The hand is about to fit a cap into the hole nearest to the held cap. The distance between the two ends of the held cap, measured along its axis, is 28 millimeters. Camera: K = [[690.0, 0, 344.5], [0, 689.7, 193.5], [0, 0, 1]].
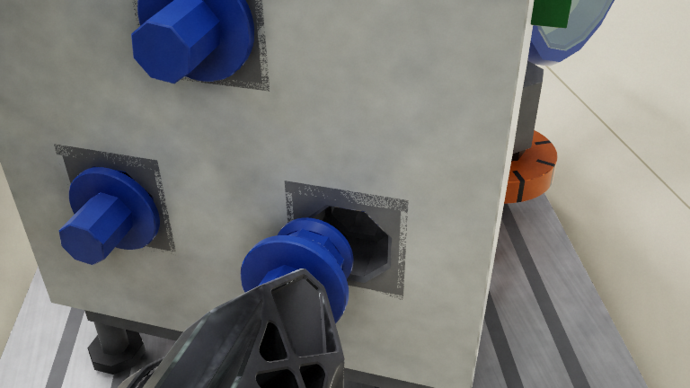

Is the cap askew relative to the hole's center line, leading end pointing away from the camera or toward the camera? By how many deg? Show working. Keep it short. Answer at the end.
Leading end at [317, 248]
10 mm back along its center line: [301, 274]
If it were straight, that would be at [302, 278]
The difference has a component of 3.0 px toward the camera
At about 3.3 px/mm, that's 3.0 / 3.3 = 0.9 mm
Its rear end leans asin(0.9 / 10) = 5° that way, so its leading end points away from the camera
So: Away, 5°

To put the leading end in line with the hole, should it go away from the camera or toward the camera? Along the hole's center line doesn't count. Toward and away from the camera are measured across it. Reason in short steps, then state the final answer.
Leading end at [317, 248], hole at [346, 245]
Gap along the axis ≈ 2.5 mm
Pushed straight in, it lands at [320, 241]
Its miss has a component of 7.7 px away from the camera
Scale that way ≈ 3.28 px/mm
Offset = 7.7 / 3.28 = 2.3 mm
So: Toward

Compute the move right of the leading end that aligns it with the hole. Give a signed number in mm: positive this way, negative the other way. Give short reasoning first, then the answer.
Leading end at [317, 248], hole at [346, 245]
Gap along the axis ≈ 2.5 mm
Pushed straight in, it lands at [320, 241]
Its miss has a component of 24.3 px left
Scale that way ≈ 4.48 px/mm
Offset = 24.3 / 4.48 = 5.4 mm
So: 5.4
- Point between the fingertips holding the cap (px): [286, 304]
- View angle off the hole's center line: 43°
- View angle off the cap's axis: 39°
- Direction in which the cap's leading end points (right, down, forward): [0.30, -0.47, 0.83]
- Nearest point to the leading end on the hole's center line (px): [342, 252]
